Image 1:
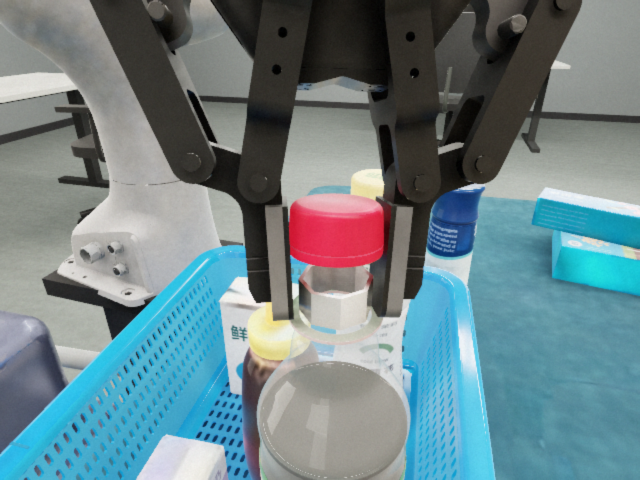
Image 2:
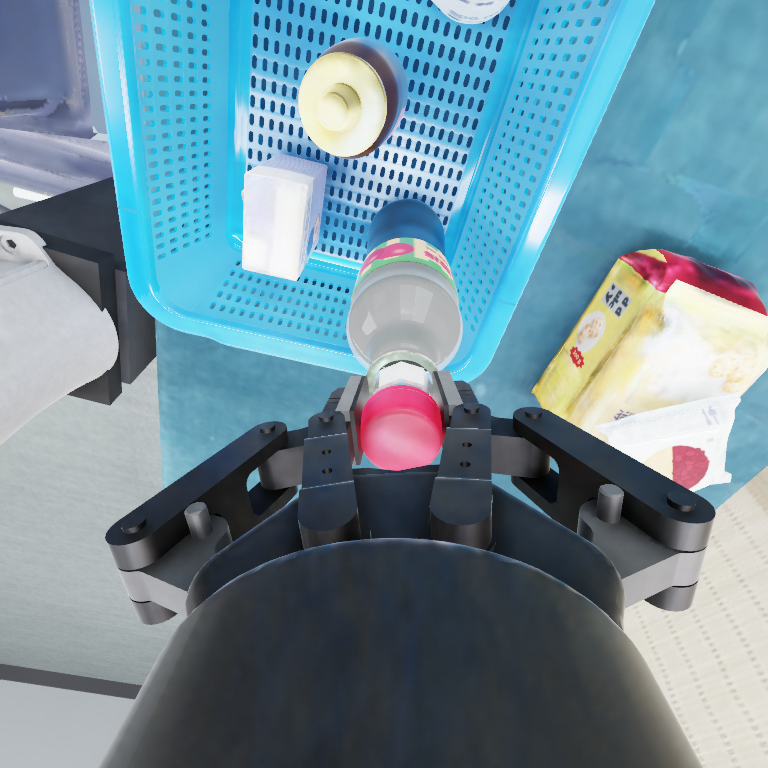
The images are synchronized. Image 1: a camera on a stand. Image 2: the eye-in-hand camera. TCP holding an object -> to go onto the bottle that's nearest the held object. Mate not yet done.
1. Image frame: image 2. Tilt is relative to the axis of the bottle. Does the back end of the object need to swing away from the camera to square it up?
Yes
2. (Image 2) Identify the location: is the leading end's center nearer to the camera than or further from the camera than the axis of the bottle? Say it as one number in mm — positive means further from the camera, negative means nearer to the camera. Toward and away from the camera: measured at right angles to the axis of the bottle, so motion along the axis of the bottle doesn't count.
-0.2
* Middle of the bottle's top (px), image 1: [336, 277]
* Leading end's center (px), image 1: [335, 250]
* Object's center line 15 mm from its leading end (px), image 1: [336, 205]
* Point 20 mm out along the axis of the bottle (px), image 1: [337, 223]
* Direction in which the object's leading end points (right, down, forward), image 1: [-0.02, 0.95, 0.32]
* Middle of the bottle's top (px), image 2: [402, 403]
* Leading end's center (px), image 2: [401, 419]
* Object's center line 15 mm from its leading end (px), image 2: [401, 442]
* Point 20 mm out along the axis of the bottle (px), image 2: [402, 437]
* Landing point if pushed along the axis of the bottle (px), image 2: [401, 403]
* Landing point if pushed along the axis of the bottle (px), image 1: [334, 277]
